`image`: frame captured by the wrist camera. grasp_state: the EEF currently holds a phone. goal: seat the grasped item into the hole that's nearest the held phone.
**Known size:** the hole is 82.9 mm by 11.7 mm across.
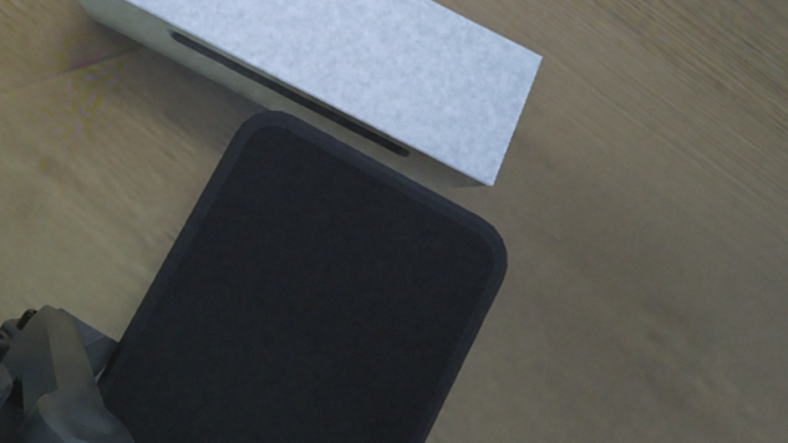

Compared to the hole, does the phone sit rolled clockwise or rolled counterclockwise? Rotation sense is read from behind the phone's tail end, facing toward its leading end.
counterclockwise
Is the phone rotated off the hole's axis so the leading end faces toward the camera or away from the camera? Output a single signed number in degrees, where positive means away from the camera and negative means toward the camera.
-9
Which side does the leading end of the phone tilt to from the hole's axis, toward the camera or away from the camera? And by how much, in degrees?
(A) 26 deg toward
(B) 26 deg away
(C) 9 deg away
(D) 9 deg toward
D
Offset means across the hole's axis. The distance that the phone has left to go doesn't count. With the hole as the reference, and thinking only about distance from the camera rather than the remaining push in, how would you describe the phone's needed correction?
Further from the camera
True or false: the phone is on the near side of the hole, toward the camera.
True
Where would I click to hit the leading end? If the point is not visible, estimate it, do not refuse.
(384, 165)
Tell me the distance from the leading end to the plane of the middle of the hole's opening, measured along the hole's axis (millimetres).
8.0 mm
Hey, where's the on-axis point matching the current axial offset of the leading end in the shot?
(277, 117)
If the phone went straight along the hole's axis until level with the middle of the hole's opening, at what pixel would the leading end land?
(395, 140)
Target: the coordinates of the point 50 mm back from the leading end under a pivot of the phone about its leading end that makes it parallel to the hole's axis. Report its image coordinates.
(305, 340)
